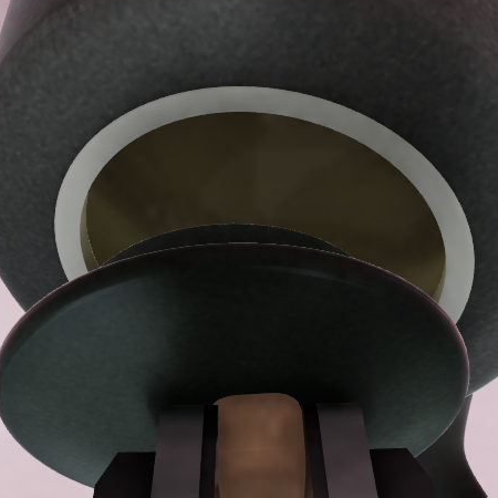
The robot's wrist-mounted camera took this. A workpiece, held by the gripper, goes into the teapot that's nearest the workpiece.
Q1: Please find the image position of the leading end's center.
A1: [228, 322]
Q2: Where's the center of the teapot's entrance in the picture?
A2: [258, 265]
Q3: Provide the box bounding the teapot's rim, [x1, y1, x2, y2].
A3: [81, 114, 444, 384]
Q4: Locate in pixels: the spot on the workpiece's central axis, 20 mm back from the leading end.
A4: [233, 456]
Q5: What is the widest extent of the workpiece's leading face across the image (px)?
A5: 310 px
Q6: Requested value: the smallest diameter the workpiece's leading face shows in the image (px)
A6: 179 px
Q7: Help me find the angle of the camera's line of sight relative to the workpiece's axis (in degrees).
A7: 55°
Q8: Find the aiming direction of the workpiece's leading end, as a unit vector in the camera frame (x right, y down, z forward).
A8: [-0.02, -0.76, 0.65]
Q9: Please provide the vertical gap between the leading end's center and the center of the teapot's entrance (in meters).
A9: 0.007 m
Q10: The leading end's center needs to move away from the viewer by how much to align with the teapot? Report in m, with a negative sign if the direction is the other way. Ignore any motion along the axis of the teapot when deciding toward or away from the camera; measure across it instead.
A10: -0.005
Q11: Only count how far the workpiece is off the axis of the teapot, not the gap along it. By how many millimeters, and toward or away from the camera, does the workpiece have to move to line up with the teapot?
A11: 5 mm toward the camera.
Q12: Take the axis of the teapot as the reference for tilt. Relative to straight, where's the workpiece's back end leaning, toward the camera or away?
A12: It's leaning away from the camera.
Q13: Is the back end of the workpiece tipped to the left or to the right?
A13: right
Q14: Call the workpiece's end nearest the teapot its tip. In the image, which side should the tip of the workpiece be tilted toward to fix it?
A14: Right
